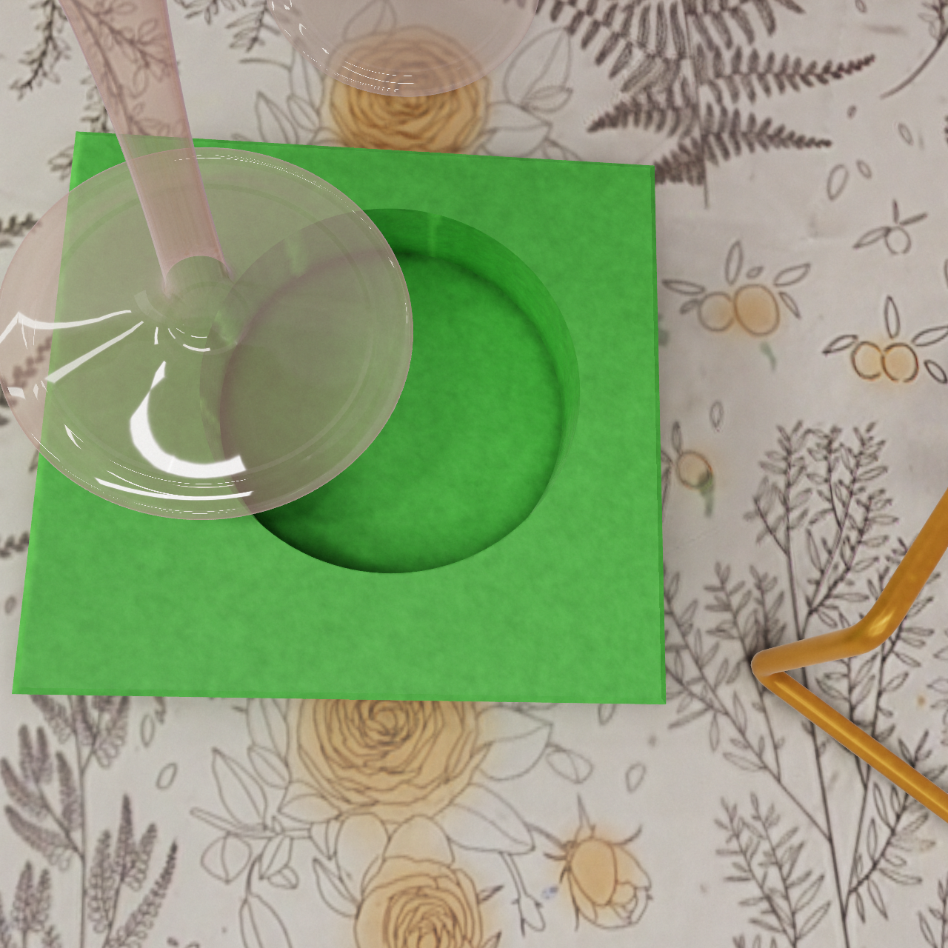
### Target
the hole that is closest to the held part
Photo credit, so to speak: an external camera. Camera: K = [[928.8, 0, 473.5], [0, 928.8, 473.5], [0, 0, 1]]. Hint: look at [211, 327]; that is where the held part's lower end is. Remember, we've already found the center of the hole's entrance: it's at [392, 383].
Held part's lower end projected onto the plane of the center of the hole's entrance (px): [224, 350]
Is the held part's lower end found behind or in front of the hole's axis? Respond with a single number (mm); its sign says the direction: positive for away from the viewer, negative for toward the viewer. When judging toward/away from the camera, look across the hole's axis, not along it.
15.2
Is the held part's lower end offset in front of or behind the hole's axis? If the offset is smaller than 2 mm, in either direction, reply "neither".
Behind
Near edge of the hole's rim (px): [451, 564]
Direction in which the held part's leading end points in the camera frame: [-0.14, 0.29, 0.95]
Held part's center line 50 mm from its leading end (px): [158, 146]
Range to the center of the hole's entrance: 17.6 cm
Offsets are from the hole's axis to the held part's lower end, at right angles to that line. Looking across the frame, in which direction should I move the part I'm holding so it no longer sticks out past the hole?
To the right.
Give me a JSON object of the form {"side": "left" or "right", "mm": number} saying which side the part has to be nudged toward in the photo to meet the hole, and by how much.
{"side": "right", "mm": 28.0}
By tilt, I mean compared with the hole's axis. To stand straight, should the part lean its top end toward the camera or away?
toward
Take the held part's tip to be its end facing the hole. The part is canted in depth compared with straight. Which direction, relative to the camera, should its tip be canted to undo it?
Away from the camera
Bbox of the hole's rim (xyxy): [199, 208, 580, 573]
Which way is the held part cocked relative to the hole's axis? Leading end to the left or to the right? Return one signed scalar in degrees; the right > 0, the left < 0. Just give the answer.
-5
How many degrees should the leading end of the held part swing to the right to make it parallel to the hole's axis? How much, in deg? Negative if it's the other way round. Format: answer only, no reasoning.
5
